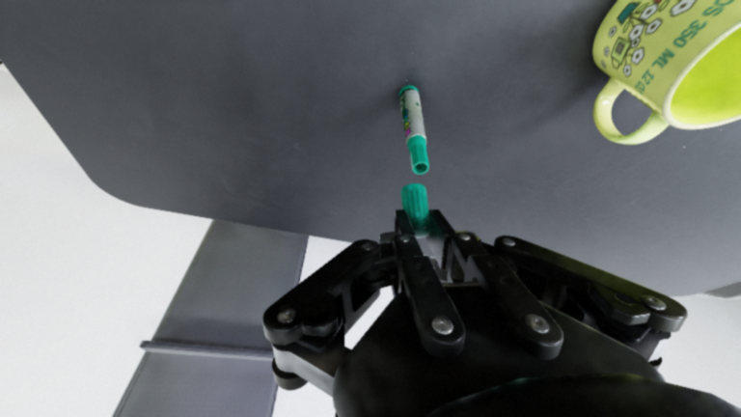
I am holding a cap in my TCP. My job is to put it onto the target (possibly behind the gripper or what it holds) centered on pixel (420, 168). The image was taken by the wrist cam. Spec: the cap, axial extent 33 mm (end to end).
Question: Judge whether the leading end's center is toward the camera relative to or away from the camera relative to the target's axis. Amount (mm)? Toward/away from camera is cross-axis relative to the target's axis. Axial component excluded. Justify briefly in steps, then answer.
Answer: Leading end at (413, 190), target at (420, 168)
Gap along the axis ≈ 26.0 mm
Pushed straight on, it lands at (409, 165)
Its miss has a component of 4.8 px toward the camera
Scale that way ≈ 1.01 px/mm
Offset = 4.8 / 1.01 = 4.8 mm
Final answer: toward, 4.8 mm
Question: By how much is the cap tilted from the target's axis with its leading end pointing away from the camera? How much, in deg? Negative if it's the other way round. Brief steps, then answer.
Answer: Leading end at (413, 190)
30 mm back along its center line: (418, 230)
If it were straight, that would be at (417, 226)
The difference has a component of 4.3 px away from the camera
At about 0.94 px/mm, that's 4.3 / 0.94 = 4.6 mm
Its tail end leans asin(4.6 / 30) = 9° that way, so its leading end points toward the camera
Final answer: -9
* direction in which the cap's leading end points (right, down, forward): [-0.02, -0.85, 0.52]
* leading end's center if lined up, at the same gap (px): (424, 193)
